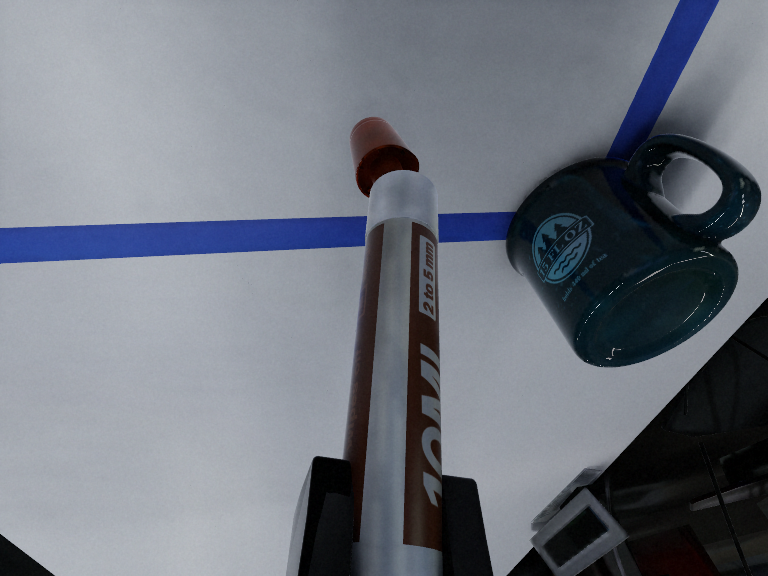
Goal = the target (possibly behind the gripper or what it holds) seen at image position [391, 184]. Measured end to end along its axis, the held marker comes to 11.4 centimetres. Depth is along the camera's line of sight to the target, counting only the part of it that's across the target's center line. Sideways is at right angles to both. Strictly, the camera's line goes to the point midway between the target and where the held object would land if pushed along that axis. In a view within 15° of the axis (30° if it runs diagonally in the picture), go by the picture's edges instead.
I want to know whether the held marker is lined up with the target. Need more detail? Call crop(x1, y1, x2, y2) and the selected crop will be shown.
crop(330, 110, 510, 290)
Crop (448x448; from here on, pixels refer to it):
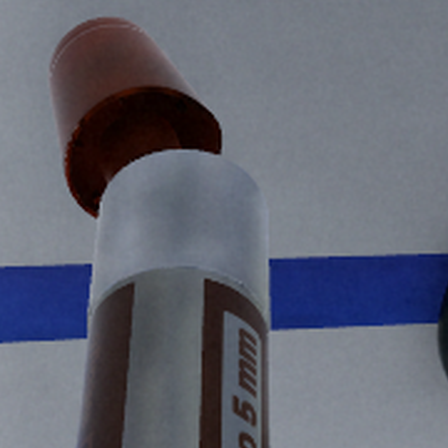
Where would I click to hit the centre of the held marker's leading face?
(183, 215)
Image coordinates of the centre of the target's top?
(152, 185)
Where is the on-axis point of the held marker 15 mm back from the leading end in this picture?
(178, 320)
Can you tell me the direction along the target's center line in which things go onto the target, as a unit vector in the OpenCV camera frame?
[-0.21, -0.68, 0.70]
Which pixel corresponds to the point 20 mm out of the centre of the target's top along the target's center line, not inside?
(196, 289)
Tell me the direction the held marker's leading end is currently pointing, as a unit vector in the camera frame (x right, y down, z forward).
[0.06, -0.80, 0.59]
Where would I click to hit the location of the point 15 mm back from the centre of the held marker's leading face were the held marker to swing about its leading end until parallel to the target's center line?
(220, 299)
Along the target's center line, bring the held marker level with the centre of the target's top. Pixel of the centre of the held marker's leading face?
(162, 168)
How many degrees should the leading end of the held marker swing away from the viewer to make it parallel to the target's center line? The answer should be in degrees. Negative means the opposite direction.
3
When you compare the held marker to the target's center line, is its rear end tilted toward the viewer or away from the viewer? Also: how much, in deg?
3 degrees away
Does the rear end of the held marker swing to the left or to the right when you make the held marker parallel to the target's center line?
Right
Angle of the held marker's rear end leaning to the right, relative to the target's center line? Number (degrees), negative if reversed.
-18
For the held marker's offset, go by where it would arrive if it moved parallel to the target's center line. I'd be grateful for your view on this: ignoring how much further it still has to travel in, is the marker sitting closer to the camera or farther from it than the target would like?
closer
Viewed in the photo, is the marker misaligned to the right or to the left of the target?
Right
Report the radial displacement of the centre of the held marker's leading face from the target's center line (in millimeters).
2.2
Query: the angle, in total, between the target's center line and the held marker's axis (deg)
18
